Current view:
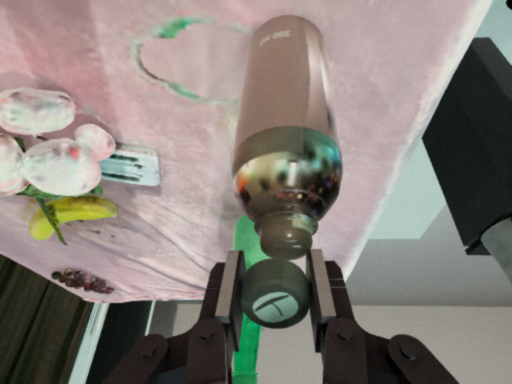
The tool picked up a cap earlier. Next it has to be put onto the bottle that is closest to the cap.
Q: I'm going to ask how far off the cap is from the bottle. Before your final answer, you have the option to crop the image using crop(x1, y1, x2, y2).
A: crop(240, 220, 350, 330)
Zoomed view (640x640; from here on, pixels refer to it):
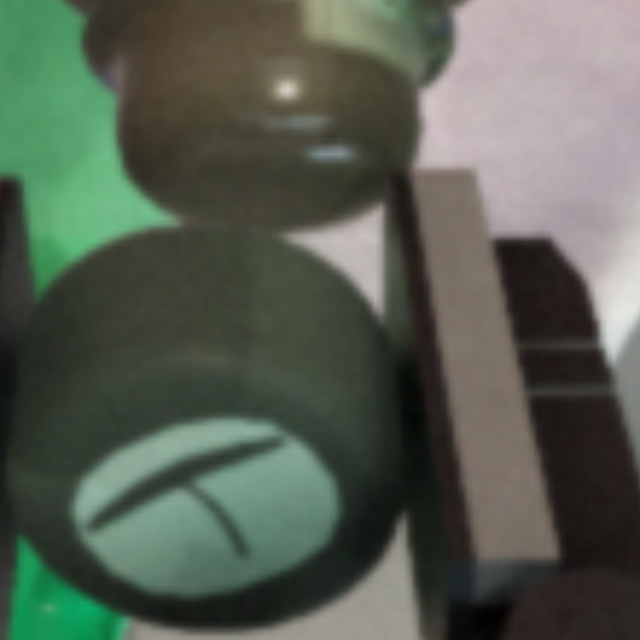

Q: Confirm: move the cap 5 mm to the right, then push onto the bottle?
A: No. Tilt the cap's tail end 26.6 degrees away from the viewer, pivoting on its leading end. Then make that move, and push it straight on.

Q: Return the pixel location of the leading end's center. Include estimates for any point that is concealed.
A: (207, 355)

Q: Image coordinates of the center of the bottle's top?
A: (268, 199)

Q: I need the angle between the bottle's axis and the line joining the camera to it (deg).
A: 65.9 degrees

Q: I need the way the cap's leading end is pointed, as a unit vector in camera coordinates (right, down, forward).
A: [0.05, -0.47, 0.88]

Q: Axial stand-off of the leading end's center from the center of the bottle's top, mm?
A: 13 mm

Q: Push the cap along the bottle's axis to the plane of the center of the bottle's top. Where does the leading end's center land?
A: (206, 198)
